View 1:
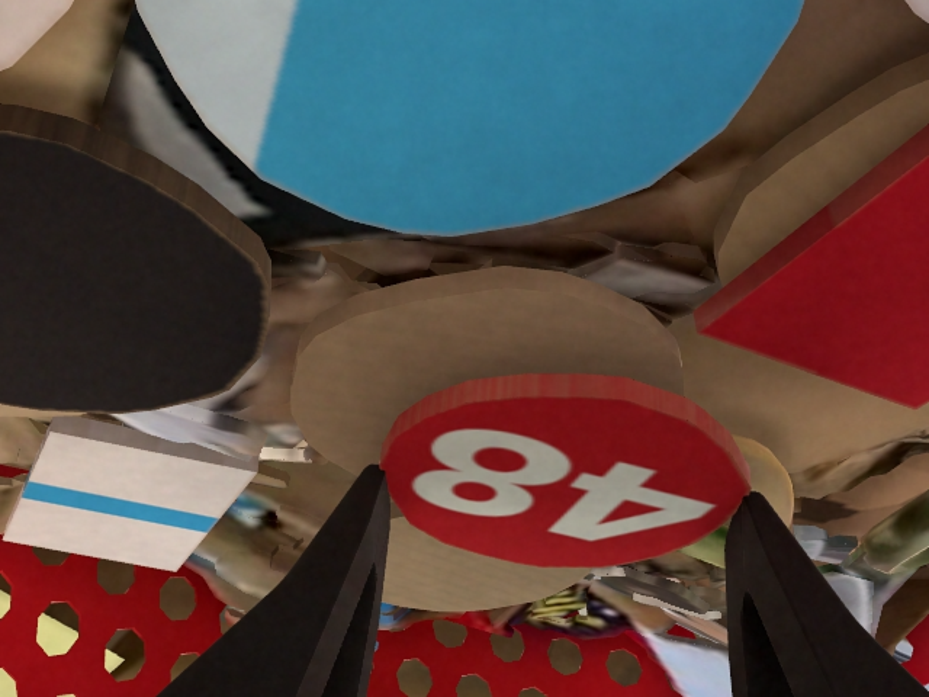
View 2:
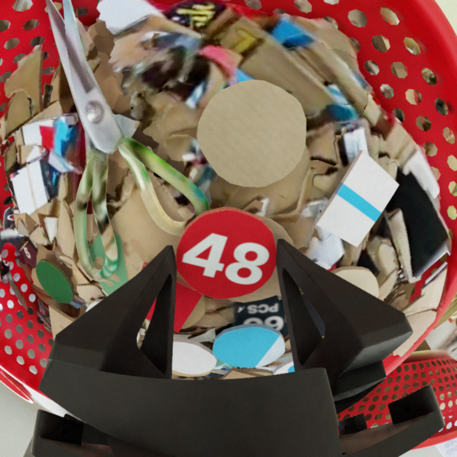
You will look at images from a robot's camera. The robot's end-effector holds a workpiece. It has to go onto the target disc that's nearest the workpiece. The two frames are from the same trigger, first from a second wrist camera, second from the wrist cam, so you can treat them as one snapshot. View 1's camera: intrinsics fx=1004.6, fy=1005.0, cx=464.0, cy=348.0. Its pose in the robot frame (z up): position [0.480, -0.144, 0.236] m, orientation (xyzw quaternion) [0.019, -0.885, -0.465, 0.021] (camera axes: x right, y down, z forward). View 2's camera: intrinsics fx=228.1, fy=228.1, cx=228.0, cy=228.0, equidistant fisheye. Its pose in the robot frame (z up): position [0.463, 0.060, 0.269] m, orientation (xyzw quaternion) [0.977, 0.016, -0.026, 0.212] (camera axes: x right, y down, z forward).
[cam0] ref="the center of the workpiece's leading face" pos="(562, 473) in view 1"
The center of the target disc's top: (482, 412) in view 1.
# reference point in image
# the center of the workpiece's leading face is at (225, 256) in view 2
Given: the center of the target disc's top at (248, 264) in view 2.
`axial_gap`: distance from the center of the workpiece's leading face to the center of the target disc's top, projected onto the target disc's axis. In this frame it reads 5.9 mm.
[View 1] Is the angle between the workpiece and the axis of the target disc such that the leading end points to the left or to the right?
right
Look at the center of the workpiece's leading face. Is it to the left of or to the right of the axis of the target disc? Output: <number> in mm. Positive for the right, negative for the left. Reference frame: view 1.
12
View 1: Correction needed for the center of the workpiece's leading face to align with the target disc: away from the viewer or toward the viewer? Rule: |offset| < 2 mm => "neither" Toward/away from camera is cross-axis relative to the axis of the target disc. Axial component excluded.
toward
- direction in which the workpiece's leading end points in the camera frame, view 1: [0.08, -0.81, 0.58]
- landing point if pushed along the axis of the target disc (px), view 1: (559, 440)
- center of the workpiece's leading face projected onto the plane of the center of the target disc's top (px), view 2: (226, 250)
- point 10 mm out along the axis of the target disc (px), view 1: (484, 471)
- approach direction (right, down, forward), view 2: [0.06, -0.41, 0.91]
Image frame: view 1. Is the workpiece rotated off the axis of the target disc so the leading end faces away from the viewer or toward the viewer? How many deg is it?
away, 1°
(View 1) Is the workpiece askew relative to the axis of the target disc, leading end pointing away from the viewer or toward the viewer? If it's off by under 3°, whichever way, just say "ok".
ok
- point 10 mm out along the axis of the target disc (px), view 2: (248, 274)
